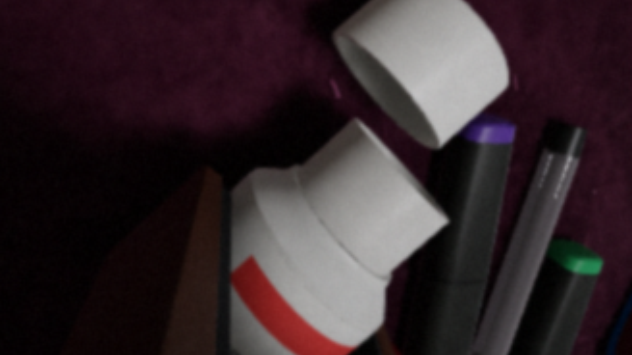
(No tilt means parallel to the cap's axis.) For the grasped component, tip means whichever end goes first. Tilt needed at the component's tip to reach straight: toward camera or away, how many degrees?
Away, 10°

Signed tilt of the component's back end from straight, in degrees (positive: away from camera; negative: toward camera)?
+10°

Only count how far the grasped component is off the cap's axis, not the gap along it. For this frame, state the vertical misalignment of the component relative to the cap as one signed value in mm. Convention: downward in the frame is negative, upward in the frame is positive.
-13 mm

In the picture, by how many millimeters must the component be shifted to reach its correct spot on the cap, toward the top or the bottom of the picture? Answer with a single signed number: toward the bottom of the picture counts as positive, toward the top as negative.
-13 mm

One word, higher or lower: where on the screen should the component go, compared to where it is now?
higher

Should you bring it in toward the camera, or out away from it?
Out away from it

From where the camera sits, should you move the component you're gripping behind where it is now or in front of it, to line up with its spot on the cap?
Behind
